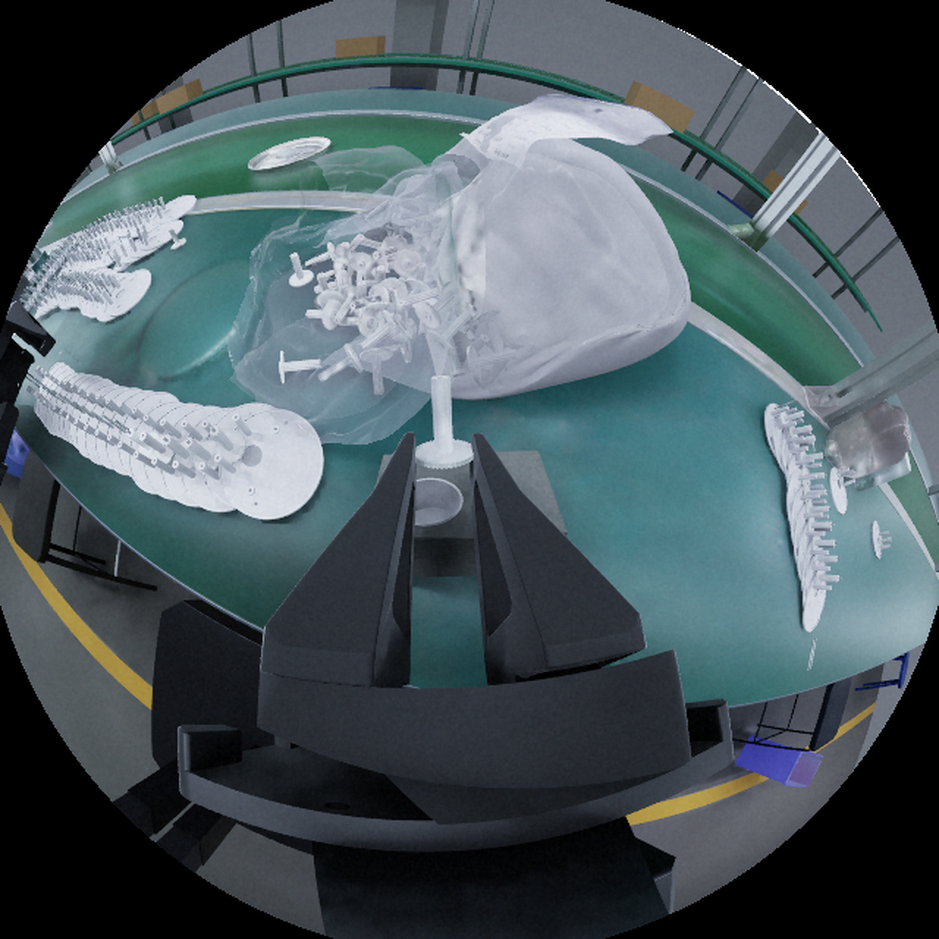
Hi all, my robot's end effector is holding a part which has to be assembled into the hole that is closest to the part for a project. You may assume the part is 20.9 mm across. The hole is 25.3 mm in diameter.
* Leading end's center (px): [444, 458]
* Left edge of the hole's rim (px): [395, 502]
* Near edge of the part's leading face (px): [446, 472]
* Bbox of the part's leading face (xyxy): [413, 446, 475, 472]
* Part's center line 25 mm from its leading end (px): [440, 384]
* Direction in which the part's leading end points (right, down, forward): [0.02, 0.89, 0.45]
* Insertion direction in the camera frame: [-0.01, 0.79, 0.61]
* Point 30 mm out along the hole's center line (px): [422, 434]

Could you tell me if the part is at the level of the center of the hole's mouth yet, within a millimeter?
No
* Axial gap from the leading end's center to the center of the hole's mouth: 24 mm
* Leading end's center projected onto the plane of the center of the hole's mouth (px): [446, 509]

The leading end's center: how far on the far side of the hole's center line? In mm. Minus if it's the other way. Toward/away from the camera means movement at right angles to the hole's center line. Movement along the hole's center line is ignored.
-6

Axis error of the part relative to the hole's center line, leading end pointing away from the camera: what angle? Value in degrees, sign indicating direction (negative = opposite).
-11

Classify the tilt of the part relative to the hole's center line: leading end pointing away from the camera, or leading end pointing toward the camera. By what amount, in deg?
Toward, 11 degrees

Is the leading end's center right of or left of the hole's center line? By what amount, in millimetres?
Right, 7 mm

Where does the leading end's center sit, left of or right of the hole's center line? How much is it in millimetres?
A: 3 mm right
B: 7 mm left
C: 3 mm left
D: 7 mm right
D
